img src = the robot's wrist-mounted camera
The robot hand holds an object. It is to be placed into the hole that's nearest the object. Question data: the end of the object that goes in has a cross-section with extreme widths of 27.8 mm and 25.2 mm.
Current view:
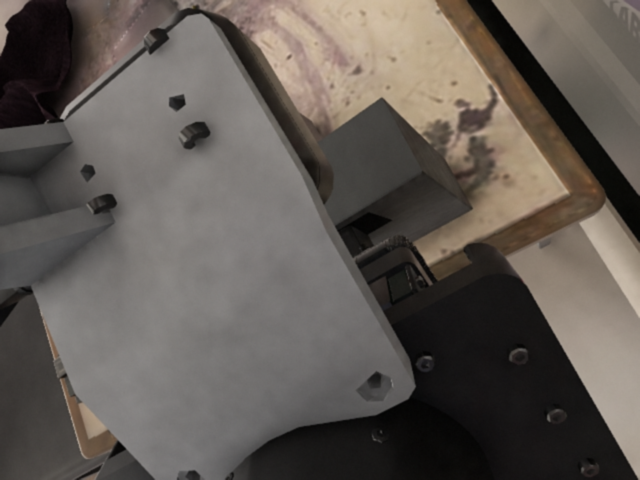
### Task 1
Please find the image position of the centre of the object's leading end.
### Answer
(334, 243)
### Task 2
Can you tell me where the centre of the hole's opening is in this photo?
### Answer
(355, 232)
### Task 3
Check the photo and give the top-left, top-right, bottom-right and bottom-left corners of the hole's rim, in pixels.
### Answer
(313, 244), (368, 212), (393, 220), (343, 248)
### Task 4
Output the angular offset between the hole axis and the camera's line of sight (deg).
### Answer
75°
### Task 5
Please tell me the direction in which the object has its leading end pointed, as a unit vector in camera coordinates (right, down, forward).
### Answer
[-0.40, -0.87, 0.27]
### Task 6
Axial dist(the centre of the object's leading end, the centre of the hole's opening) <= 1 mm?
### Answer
Yes
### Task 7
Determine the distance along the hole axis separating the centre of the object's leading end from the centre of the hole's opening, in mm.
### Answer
0.1 mm
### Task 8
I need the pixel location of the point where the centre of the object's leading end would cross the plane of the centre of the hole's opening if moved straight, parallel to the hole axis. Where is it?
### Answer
(334, 243)
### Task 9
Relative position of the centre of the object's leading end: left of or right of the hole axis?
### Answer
Left
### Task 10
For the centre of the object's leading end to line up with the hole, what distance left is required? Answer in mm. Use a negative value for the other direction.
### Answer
-9.9
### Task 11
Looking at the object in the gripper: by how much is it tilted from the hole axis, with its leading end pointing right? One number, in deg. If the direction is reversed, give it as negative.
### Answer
0
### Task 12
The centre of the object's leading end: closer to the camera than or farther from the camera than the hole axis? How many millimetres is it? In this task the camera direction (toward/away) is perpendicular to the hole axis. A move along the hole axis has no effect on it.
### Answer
Farther, 2.6 mm
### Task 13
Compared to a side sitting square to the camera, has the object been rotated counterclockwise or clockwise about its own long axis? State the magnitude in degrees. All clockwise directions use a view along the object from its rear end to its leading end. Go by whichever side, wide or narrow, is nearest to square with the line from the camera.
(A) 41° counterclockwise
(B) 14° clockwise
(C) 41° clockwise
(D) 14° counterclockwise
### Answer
D
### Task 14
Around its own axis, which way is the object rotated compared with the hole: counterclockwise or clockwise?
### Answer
Clockwise
